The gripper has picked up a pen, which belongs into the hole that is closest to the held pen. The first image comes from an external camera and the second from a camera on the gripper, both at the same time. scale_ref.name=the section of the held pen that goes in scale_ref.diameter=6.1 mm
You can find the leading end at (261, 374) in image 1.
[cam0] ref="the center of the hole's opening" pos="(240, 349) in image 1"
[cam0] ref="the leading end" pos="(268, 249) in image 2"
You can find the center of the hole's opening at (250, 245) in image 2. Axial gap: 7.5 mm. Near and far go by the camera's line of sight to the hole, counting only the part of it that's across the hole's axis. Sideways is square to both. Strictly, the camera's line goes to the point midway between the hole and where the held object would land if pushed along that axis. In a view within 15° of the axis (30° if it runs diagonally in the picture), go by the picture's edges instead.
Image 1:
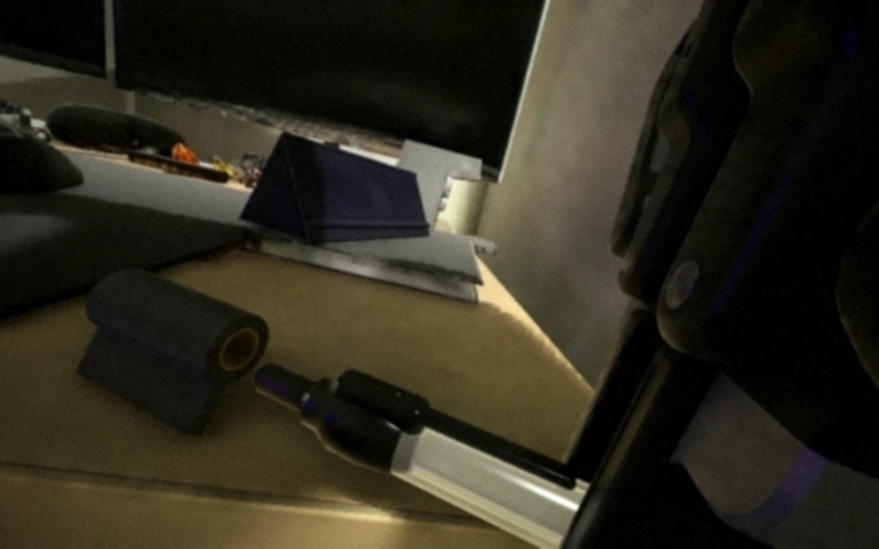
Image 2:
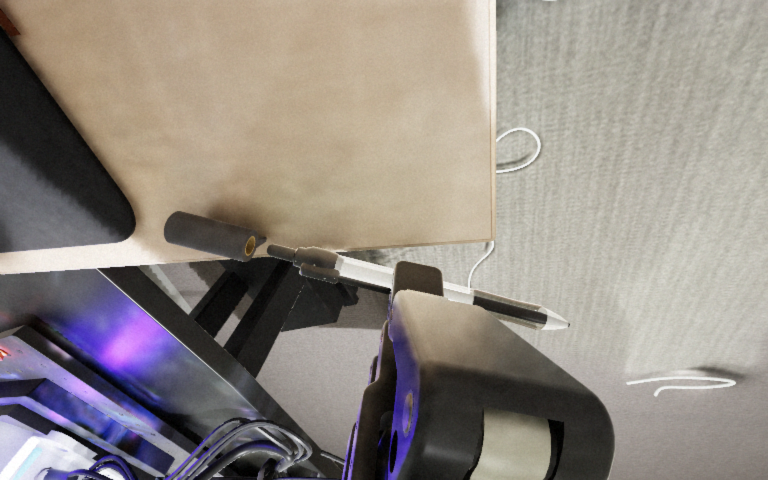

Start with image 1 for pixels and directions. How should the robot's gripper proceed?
Shift the pen 0.26 cm up in the image. Then guide it straight in.
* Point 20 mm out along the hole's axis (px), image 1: (317, 383)
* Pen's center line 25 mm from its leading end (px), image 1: (367, 423)
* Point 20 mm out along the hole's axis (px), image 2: (292, 256)
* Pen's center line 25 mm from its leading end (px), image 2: (320, 262)
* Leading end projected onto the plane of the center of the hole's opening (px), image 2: (252, 245)
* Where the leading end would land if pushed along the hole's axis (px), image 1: (233, 361)
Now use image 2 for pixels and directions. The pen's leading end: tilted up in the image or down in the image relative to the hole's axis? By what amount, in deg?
0 degrees
